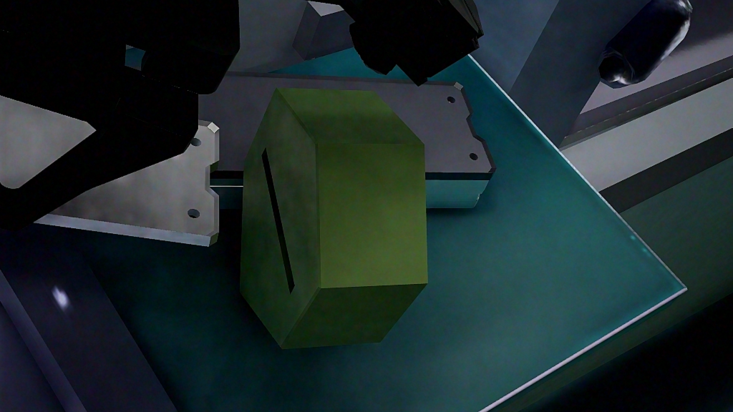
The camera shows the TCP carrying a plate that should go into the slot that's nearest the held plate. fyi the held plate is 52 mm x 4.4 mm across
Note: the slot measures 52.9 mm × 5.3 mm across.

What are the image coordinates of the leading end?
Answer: (218, 182)
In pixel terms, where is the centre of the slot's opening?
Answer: (277, 218)
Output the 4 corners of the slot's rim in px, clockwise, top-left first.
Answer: (265, 146), (294, 286), (290, 294), (261, 155)
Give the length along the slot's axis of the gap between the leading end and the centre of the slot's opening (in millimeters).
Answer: 17.1 mm
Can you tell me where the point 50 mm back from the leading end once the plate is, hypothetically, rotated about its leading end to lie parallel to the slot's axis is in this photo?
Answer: (59, 182)
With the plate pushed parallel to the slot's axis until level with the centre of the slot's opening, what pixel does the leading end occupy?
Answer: (268, 182)
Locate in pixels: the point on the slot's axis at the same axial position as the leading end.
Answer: (226, 218)
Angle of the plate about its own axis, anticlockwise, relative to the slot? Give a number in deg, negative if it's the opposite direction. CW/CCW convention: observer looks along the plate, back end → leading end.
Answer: 10
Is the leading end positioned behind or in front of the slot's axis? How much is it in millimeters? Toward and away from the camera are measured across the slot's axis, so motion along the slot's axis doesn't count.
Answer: behind, 8.5 mm
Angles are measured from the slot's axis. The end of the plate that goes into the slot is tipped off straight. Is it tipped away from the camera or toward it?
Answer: toward
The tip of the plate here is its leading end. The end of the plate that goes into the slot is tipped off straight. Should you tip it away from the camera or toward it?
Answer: away
